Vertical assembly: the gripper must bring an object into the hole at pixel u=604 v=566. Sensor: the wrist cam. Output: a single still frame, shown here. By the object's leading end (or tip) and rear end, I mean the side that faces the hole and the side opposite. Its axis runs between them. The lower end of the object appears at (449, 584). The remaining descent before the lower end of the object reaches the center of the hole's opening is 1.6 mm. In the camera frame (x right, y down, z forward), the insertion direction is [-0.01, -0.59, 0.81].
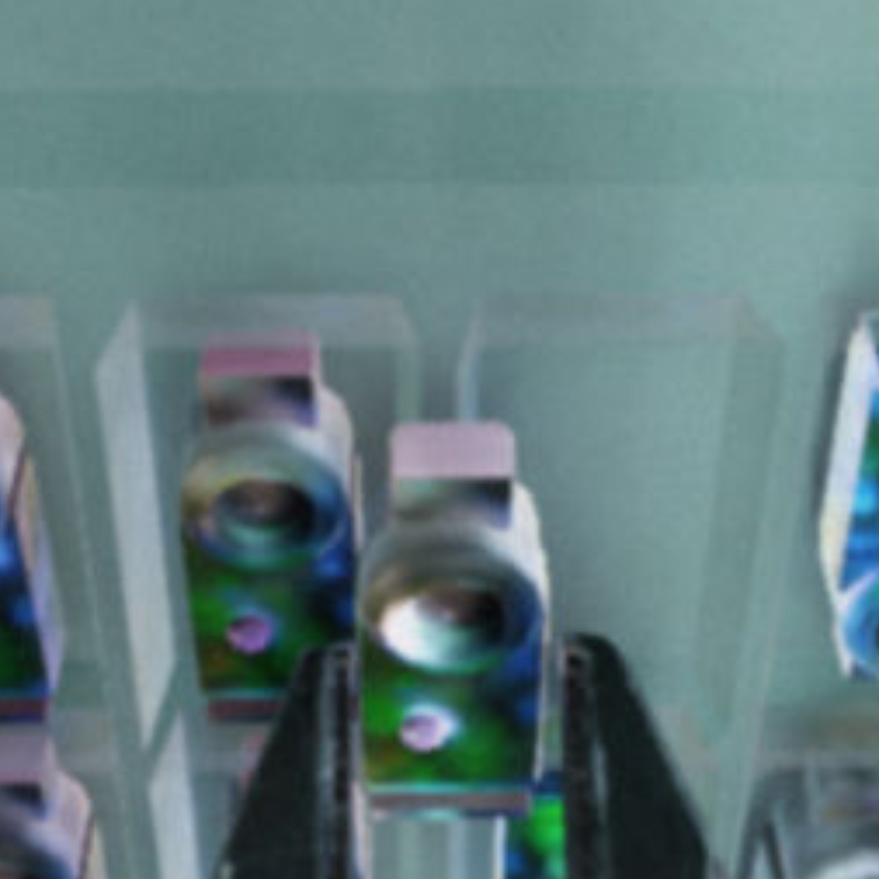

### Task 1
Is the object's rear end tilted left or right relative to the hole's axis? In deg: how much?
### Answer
0°

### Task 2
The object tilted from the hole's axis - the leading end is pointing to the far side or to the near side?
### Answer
Near side

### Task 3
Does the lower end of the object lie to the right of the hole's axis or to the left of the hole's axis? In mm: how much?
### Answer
Left, 11 mm

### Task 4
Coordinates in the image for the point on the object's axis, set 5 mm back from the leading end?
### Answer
(451, 639)

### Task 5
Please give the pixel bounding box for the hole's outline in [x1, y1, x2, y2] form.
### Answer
[450, 345, 788, 751]

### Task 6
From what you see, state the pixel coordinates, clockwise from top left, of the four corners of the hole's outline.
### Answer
(458, 346), (788, 345), (725, 750), (450, 751)

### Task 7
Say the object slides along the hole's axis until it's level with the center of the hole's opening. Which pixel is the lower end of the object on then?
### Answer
(448, 568)

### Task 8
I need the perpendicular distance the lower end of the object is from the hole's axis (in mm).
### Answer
11 mm
